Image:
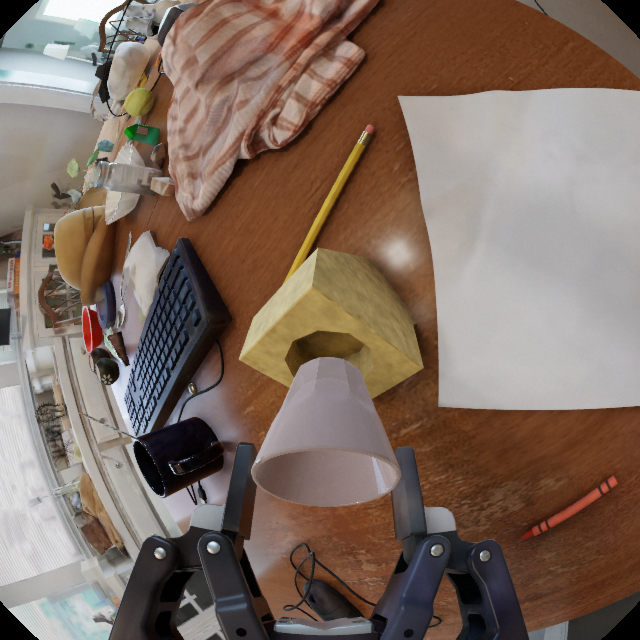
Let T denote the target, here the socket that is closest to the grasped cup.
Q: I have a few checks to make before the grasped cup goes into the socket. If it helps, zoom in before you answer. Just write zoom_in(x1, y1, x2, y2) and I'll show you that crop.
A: zoom_in(210, 290, 450, 530)
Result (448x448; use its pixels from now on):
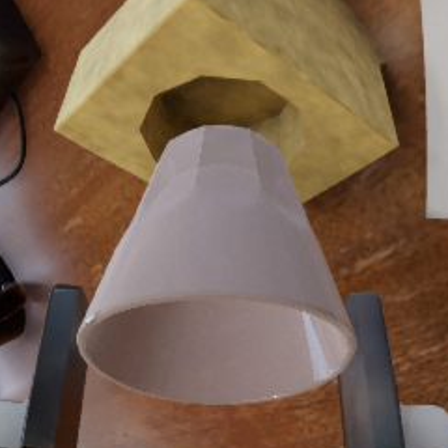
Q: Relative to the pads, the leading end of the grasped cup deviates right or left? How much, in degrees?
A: Right, 1 degree
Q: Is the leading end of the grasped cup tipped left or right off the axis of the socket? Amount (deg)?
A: Left, 1 degree
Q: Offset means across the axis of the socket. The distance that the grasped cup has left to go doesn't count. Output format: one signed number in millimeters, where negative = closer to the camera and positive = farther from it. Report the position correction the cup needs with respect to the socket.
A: -2.0
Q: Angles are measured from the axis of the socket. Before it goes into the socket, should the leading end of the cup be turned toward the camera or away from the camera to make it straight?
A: toward
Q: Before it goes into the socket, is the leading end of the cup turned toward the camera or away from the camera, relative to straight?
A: away
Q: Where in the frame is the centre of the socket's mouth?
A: (222, 136)
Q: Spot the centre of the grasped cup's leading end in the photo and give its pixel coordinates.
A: (221, 169)
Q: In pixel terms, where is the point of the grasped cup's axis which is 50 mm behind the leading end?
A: (217, 333)
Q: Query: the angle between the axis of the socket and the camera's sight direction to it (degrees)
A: 49 degrees
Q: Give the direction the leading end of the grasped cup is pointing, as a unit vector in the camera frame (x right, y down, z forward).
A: [0.04, -0.57, 0.82]
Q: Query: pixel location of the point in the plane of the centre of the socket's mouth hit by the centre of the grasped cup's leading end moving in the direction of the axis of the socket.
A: (222, 141)
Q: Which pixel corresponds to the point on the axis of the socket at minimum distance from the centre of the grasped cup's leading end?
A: (221, 165)
